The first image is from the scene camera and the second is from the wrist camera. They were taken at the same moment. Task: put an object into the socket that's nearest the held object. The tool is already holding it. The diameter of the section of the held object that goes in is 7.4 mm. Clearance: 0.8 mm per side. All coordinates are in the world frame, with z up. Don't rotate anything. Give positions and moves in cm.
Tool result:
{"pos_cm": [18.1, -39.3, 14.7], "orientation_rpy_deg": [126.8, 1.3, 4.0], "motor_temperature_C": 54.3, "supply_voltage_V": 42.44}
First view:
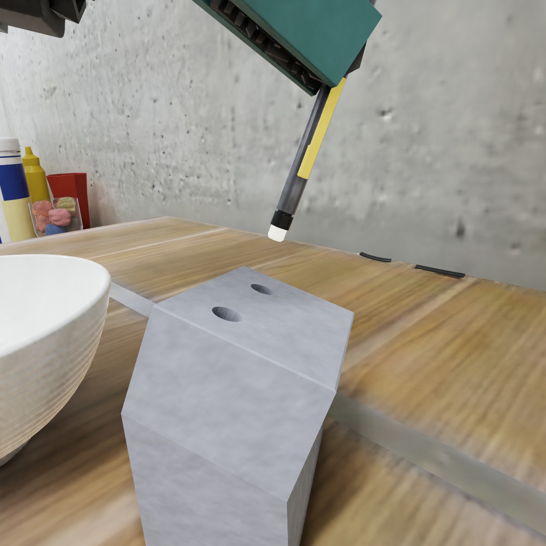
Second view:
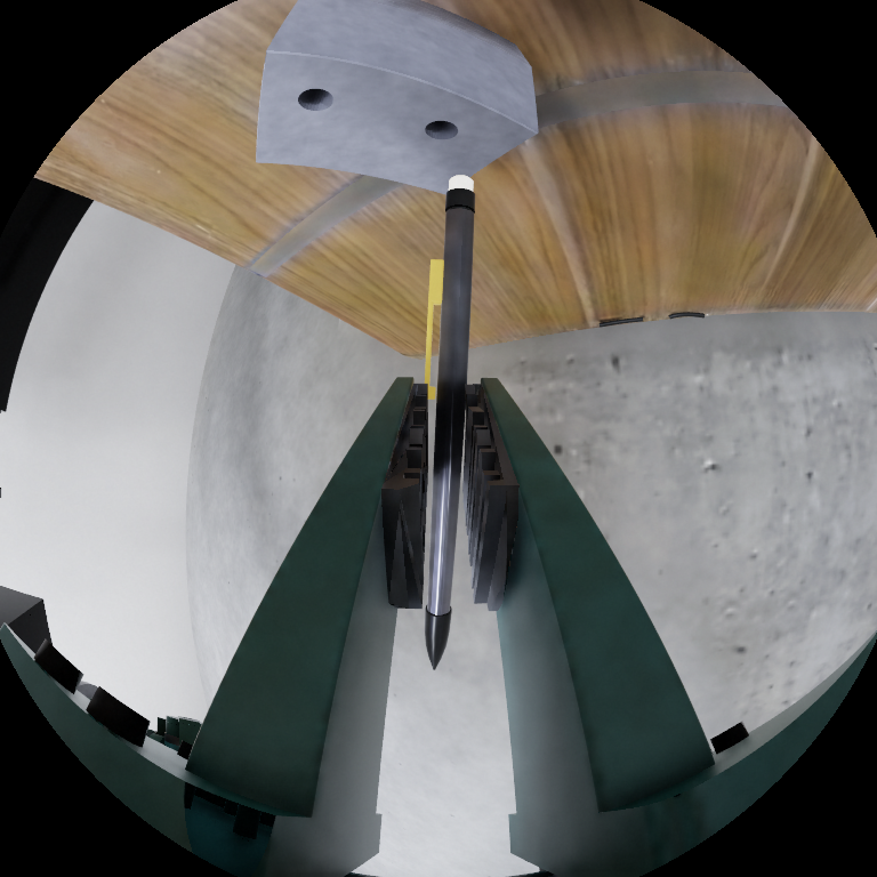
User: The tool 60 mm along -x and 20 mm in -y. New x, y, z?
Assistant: [12.1, -41.3, 14.7]
